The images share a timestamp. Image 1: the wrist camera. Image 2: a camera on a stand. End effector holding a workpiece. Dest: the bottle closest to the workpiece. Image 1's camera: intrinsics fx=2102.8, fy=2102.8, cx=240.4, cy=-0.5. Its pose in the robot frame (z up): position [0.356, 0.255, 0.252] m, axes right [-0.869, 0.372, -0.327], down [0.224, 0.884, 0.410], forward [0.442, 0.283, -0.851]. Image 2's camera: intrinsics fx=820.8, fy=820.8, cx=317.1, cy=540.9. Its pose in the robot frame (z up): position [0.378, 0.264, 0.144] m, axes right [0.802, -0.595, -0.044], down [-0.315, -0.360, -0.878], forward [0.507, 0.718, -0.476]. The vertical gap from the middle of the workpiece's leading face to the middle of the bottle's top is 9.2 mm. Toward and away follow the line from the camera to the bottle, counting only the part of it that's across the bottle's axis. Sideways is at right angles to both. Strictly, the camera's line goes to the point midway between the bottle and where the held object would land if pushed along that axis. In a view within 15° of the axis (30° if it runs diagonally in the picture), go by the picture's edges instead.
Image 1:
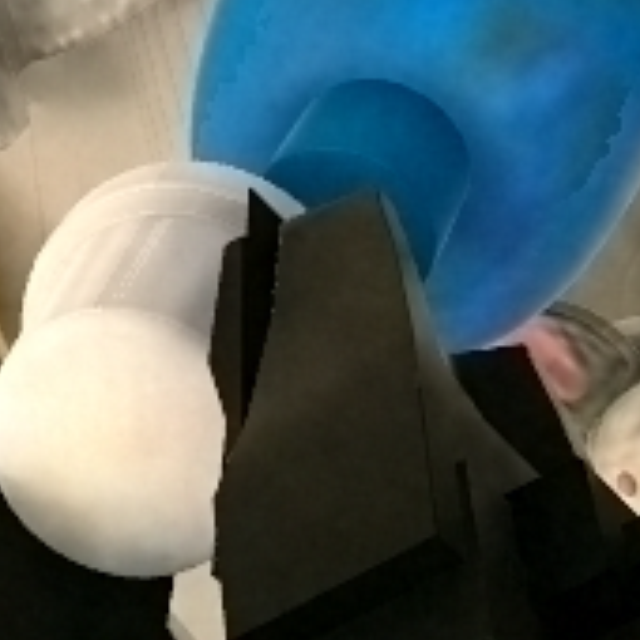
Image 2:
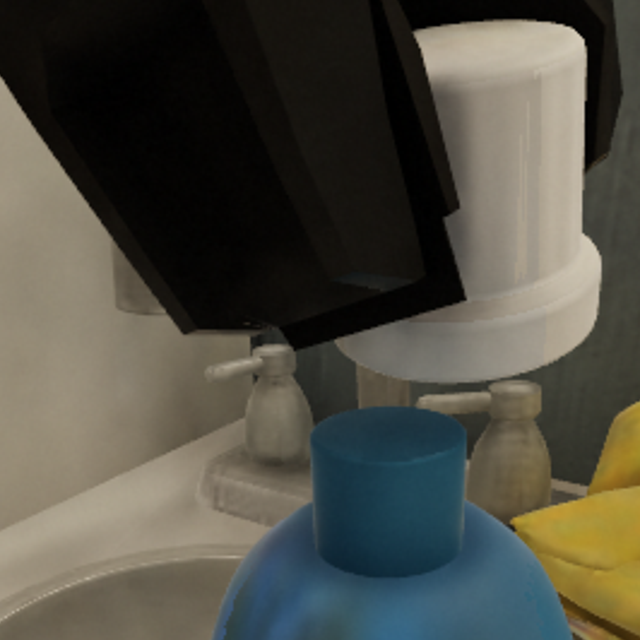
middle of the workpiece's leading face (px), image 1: (198, 313)
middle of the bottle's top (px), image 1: (339, 234)
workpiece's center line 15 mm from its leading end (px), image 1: (152, 395)
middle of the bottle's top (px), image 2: (387, 430)
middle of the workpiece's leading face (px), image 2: (460, 318)
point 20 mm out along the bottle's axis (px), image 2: (386, 212)
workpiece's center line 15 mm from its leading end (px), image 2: (457, 158)
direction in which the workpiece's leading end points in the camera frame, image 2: [0.13, 0.75, 0.65]
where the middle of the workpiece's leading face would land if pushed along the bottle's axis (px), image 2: (456, 408)
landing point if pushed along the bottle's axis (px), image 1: (237, 252)
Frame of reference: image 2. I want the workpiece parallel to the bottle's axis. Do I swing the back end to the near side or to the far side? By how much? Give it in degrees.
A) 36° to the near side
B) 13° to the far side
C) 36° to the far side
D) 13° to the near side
B
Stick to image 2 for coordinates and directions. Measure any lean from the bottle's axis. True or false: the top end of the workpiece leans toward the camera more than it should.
True
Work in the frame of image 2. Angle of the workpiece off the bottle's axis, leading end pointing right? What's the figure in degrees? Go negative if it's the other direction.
3
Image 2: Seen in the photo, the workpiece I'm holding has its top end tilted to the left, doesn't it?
Yes
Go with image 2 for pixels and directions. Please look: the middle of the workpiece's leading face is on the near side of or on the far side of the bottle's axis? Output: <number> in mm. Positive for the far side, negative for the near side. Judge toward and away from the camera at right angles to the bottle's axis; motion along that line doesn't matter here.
6
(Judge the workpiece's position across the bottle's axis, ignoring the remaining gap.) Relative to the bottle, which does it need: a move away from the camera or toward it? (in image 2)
toward
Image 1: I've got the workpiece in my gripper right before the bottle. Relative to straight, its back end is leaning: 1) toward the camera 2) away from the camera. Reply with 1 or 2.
1
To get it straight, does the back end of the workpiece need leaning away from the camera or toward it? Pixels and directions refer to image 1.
Away from the camera
